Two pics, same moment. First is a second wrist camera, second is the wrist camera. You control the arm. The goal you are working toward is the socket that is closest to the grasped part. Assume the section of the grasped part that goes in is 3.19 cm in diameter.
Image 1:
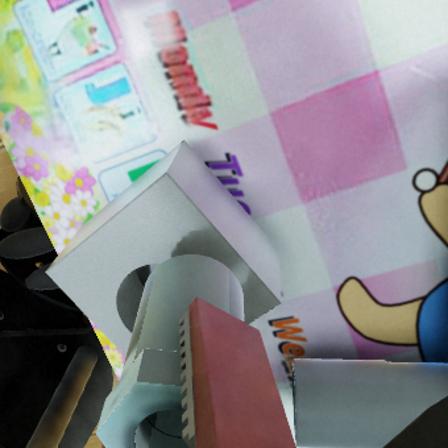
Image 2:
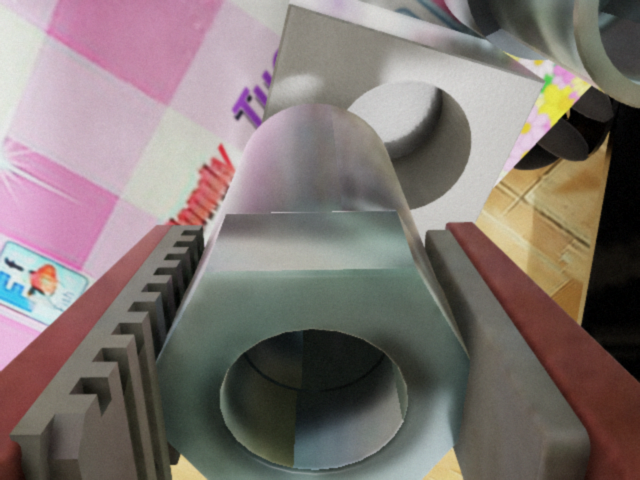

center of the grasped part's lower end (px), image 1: [192, 299]
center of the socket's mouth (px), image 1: [161, 306]
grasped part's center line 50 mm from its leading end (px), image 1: [181, 401]
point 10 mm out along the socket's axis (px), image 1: [157, 319]
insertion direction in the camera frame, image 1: [0.20, -0.37, 0.91]
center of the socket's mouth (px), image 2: [401, 150]
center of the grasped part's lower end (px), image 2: [315, 179]
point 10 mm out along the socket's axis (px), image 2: [407, 165]
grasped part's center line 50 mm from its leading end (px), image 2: [314, 322]
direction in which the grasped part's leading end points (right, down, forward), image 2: [-0.01, -0.46, 0.89]
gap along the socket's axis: 24 mm
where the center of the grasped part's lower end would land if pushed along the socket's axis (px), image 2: [316, 139]
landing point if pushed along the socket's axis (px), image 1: [199, 268]
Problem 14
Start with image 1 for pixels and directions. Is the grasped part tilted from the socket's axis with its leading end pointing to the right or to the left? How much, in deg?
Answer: left, 3°
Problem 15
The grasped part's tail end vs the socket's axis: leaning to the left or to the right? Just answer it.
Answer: right
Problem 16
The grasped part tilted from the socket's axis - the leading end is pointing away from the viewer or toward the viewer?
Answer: toward
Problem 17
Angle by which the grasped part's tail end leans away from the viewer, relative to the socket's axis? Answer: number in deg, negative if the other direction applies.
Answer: 2
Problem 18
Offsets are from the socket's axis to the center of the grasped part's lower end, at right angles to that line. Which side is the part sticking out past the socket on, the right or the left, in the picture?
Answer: right
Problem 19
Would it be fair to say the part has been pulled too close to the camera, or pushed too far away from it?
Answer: pulled
